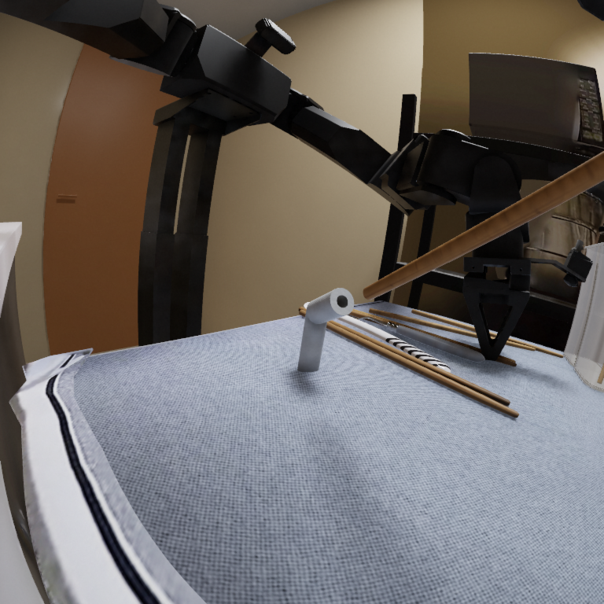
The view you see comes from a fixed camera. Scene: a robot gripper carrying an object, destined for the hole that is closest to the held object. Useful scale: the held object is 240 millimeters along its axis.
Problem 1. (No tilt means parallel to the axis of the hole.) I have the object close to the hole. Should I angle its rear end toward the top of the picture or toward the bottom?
Bottom

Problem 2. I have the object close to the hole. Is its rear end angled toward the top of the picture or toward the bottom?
Top

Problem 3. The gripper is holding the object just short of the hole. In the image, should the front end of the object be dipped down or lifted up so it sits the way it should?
up

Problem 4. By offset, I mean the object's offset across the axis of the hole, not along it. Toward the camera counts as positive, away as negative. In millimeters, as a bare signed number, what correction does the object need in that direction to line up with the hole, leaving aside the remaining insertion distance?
-4.7

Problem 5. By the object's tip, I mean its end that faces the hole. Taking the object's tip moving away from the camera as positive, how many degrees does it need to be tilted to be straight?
2°

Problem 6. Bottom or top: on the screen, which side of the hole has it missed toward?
bottom
